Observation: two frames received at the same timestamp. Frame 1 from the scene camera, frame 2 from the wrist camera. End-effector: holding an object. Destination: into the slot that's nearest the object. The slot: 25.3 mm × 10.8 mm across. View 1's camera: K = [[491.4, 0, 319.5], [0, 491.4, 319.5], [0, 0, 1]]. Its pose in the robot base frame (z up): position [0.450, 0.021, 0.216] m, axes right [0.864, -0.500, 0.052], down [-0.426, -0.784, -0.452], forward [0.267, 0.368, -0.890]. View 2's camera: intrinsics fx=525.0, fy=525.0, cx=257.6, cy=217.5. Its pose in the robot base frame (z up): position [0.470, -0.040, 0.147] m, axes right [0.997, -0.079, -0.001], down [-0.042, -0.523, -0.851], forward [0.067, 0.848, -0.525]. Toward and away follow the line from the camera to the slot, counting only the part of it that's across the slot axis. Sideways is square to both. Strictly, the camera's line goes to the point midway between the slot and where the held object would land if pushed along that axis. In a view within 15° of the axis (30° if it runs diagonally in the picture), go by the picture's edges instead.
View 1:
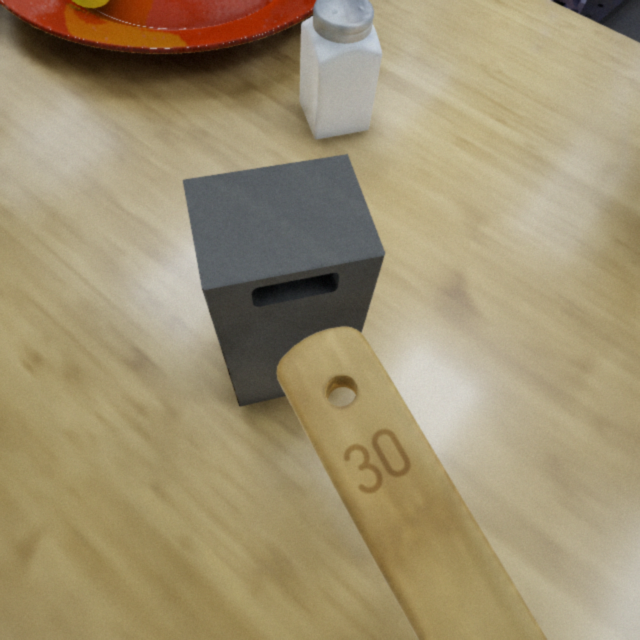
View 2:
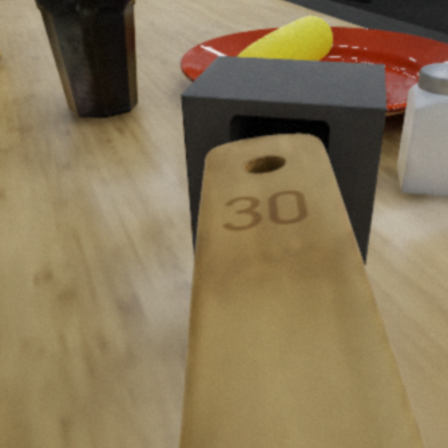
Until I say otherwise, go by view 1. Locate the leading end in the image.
(310, 340)

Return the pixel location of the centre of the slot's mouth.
(296, 290)

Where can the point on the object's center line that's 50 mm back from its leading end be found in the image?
(413, 523)

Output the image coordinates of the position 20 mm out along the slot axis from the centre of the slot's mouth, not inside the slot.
(313, 353)

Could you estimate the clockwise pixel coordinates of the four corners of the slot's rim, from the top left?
(250, 288), (340, 271), (336, 291), (253, 307)

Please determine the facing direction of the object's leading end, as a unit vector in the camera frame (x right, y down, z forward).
[-0.46, -0.79, 0.40]

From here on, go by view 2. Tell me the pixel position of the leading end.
(264, 153)

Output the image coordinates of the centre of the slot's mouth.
(278, 138)

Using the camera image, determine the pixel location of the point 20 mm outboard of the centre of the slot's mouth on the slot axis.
(264, 173)

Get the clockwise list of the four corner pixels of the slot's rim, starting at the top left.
(229, 114), (330, 121), (327, 161), (230, 153)

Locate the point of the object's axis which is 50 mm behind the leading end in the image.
(280, 297)

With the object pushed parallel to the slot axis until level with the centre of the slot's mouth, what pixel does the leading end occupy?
(277, 123)

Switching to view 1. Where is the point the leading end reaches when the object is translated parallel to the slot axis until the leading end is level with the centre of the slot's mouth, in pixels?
(294, 283)

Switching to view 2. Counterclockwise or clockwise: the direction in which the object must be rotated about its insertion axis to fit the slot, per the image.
clockwise

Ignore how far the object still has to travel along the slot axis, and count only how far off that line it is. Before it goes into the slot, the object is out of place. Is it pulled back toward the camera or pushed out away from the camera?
Pulled back

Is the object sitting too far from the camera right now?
No

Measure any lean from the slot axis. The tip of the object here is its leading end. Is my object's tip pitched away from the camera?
Yes.

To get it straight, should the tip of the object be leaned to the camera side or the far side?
Lean it 5.9° to the camera side.

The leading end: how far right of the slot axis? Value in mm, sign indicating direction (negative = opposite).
-1.8

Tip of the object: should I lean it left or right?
Right.

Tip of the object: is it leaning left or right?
Left.

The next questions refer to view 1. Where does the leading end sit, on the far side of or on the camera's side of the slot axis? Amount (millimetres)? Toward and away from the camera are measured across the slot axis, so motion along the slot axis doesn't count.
camera's side, 4.0 mm
